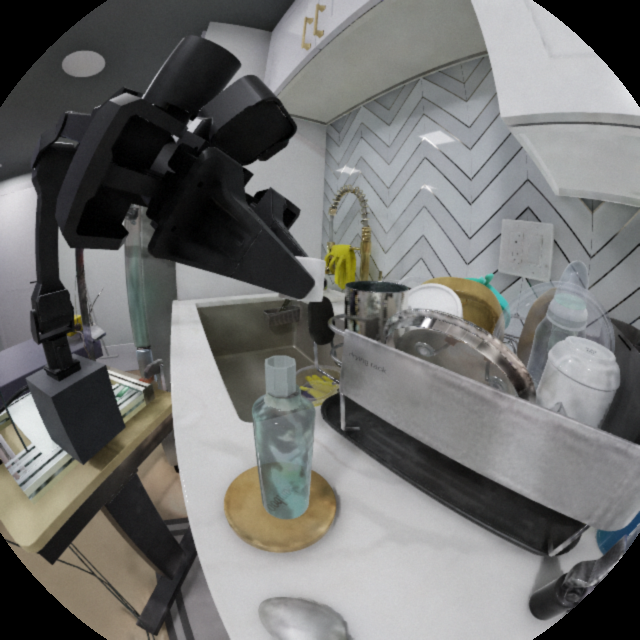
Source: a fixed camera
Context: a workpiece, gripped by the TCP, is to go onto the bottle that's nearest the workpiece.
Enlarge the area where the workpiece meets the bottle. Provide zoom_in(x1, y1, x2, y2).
zoom_in(190, 260, 370, 440)
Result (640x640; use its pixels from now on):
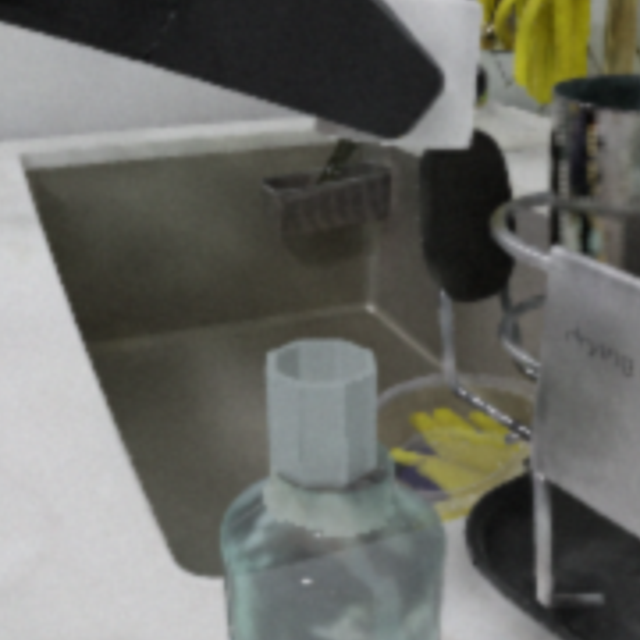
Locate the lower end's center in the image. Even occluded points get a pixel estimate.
(391, 139)
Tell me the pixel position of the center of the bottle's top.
(320, 361)
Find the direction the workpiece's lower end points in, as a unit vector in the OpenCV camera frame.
[-0.11, 0.98, 0.14]
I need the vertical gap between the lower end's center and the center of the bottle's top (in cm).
3.44
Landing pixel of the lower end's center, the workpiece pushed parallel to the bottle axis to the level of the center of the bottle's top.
(387, 354)
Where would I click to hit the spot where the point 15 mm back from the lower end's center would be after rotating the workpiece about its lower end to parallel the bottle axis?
(394, 36)
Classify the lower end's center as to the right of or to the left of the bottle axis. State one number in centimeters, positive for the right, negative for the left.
1.04
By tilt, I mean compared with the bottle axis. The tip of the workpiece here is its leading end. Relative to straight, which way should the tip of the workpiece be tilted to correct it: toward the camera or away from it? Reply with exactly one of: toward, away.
away
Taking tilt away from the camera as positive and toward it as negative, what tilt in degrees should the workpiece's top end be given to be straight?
-8°
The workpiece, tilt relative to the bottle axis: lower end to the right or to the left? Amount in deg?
4° left
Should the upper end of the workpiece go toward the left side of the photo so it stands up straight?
Yes
